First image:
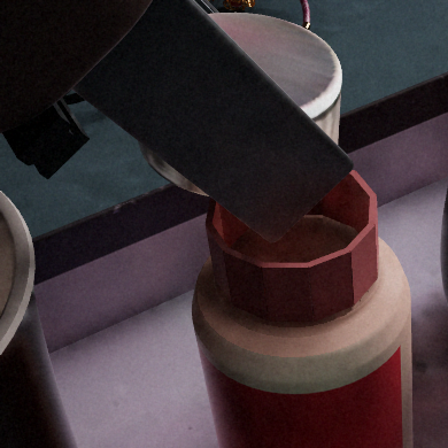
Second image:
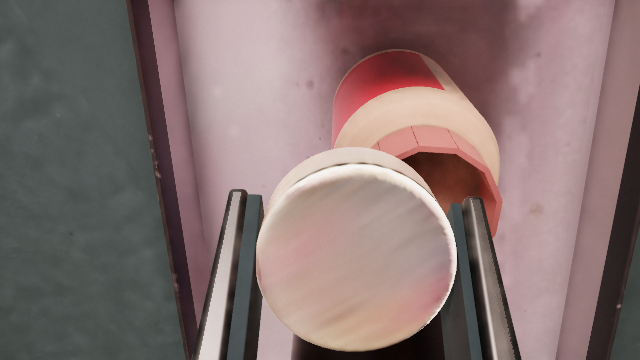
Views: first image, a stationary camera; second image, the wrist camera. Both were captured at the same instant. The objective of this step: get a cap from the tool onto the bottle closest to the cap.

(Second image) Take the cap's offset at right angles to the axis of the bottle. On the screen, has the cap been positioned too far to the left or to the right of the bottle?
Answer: It has been positioned too far to the left.
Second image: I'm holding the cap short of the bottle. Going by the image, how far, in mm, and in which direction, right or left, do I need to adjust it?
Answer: 18.6 mm, right
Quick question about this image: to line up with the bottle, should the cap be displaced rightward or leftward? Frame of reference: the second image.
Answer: It should be displaced rightward.
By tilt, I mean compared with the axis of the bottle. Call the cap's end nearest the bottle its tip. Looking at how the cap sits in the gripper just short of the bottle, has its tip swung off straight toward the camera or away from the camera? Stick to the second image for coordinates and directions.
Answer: Its tip has swung 5.9° away from the camera.
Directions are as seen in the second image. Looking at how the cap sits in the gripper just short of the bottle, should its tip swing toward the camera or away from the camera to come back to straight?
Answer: Its tip should swing 5.9° toward the camera.
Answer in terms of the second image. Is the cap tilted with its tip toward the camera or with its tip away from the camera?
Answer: It's tilted 5.9° with its tip away from the camera.
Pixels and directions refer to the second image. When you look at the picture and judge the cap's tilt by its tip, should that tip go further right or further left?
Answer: The tip should go further right.
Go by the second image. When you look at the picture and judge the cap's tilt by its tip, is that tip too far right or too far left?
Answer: The tip is too far left.
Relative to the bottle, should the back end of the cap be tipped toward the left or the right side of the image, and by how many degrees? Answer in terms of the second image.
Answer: Toward the left side, 2.4 degrees
